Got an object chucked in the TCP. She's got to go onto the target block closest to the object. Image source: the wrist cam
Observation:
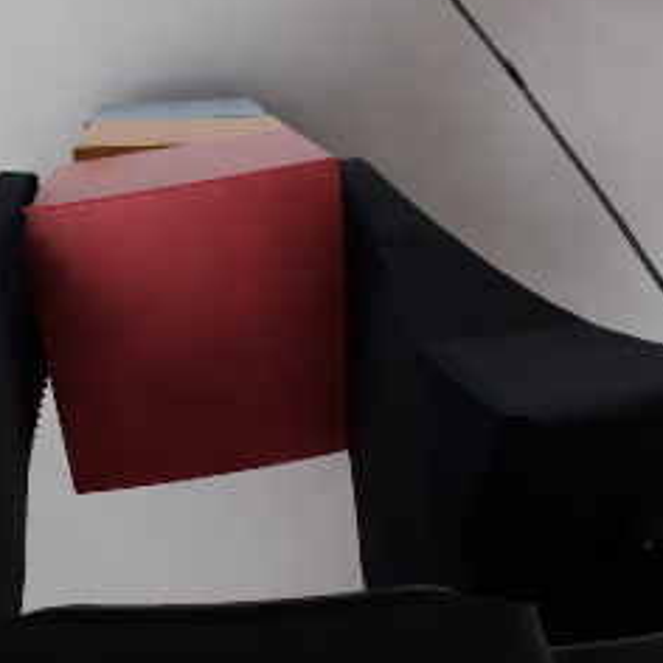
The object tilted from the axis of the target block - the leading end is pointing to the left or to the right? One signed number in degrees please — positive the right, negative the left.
0
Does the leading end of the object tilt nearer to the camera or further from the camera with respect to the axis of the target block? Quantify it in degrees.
1° further
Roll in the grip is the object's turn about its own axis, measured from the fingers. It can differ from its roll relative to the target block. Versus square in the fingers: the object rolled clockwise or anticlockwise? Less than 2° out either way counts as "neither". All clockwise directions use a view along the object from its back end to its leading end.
Anticlockwise
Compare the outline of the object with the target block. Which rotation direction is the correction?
Clockwise
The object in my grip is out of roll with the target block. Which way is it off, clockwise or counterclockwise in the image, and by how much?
Counterclockwise, by 8°.
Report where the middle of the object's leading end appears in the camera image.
(190, 260)
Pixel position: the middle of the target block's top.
(191, 256)
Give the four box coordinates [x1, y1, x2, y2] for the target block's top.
[70, 137, 306, 364]
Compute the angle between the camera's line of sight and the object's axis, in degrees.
15
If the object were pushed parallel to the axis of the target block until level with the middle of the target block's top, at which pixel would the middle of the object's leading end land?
(190, 256)
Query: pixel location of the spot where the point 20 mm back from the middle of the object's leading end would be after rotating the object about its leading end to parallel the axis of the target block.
(195, 297)
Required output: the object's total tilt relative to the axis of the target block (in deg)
1
